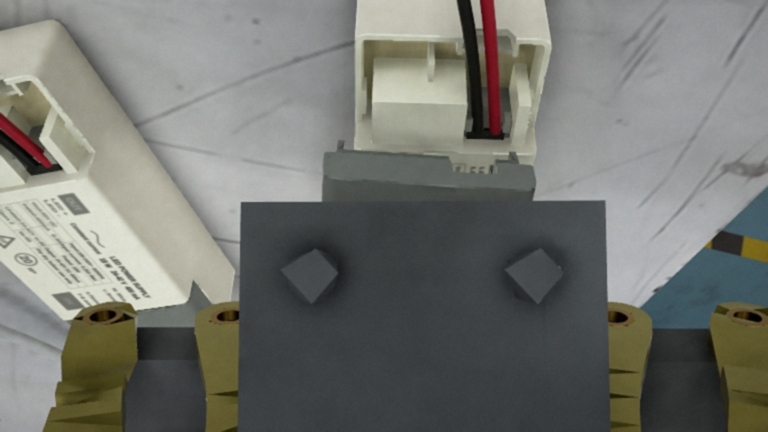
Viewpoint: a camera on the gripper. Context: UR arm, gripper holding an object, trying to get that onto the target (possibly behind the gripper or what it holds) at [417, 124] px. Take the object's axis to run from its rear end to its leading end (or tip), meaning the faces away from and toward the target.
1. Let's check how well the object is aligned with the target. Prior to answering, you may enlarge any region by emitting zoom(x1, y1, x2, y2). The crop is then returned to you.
zoom(250, 0, 550, 300)
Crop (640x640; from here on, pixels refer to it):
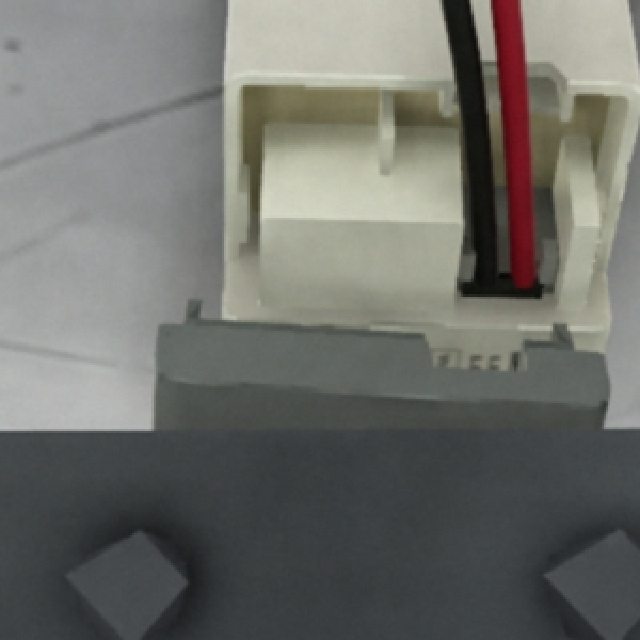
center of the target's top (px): [358, 266]
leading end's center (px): [367, 397]
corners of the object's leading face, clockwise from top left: [188, 293], [566, 318], [531, 493], [182, 471]
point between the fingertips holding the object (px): [361, 554]
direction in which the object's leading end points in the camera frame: [0.02, -0.64, 0.77]
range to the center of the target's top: 18.0 cm
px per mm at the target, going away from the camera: 7.2
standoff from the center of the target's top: 12.4 mm
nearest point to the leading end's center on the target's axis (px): [359, 358]
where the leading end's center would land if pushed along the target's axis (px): [366, 306]
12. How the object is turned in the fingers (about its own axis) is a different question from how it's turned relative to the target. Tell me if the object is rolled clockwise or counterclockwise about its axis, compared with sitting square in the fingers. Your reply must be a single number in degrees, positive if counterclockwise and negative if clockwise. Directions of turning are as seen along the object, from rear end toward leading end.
-5.3
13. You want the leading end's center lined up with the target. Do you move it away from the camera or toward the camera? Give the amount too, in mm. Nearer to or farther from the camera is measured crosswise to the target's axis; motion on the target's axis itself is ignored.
toward, 5.7 mm
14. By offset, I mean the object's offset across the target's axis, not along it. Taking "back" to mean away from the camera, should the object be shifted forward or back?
forward
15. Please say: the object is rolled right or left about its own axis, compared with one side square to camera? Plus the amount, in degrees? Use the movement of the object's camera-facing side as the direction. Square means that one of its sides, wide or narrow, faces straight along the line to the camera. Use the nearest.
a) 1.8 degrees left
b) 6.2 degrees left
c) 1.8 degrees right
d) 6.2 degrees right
d
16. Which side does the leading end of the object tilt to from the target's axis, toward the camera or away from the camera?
away
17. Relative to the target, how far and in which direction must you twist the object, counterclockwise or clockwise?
Twist it 3.0° counterclockwise.
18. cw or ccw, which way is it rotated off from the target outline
cw
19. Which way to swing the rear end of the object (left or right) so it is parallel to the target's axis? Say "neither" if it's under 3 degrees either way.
neither
